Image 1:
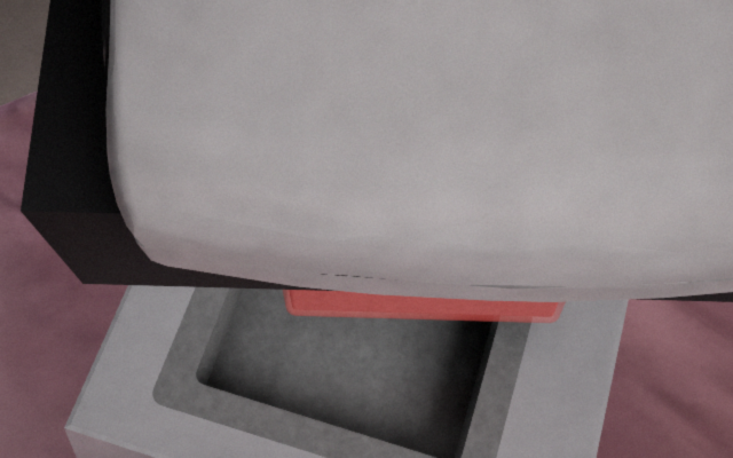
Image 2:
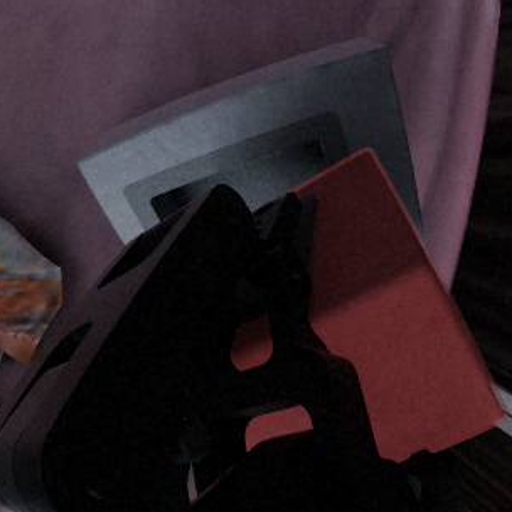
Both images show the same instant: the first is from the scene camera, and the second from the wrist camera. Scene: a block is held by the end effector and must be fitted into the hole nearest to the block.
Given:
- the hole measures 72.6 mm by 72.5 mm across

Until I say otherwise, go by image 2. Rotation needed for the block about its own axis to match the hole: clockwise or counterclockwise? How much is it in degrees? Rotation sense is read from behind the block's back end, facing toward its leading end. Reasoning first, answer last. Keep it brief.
Across its leading end, its midline runs from x=258, y=301 to x=412, y=220
Matched to the hole, that would run from x=247, y=286 to x=418, y=238
So it's rolled about 14° counterclockwise
So: Clockwise, 14°
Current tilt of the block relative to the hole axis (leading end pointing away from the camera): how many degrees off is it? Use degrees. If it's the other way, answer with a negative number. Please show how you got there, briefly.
If it were straight, the block would be seen about 39° from end-on
It's seen about 34° from end-on
Its back end leans 39 - 34 = 5° closer to the camera, so its leading end points farther from the camera
So: 5
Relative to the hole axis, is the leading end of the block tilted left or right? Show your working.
Leading end at x=331, y=263
30 mm back along its center line: x=338, y=314
If it were straight, that would be at x=346, y=318
The difference has a component of 7.8 px left
At about 3.04 px/mm, that's 7.8 / 3.04 = 2.6 mm
Its back end leans asin(2.6 / 30) = 5° that way, so its leading end points right
So: Right
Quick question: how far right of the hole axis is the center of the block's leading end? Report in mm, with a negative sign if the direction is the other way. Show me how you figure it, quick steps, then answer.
Leading end at x=331, y=263, hole at x=262, y=242
Gap along the axis ≈ 18.5 mm
Pushed straight in, it lands at x=324, y=237
Its miss has a component of 62.1 px right
Scale that way ≈ 2.36 px/mm
Offset = 62.1 / 2.36 = 26.3 mm
So: 26.3
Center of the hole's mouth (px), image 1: x=366, y=301
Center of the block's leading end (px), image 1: x=425, y=199
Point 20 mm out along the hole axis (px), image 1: x=373, y=269
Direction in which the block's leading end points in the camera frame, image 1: [0.01, 0.44, 0.90]
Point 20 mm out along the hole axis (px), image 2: x=263, y=272
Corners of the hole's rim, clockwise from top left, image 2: x=147, y=198, x=320, y=137, x=363, y=277, x=221, y=320
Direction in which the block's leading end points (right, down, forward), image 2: [-0.06, -0.45, 0.89]
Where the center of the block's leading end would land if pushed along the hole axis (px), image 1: x=416, y=231
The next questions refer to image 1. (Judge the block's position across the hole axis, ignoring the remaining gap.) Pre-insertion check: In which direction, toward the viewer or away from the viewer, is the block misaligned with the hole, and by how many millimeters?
Away from the viewer, 25.0 mm
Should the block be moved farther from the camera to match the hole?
No
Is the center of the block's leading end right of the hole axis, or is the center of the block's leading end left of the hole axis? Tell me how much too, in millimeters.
Right, 8.6 mm
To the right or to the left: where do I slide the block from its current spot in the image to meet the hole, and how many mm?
To the left, 8.6 mm
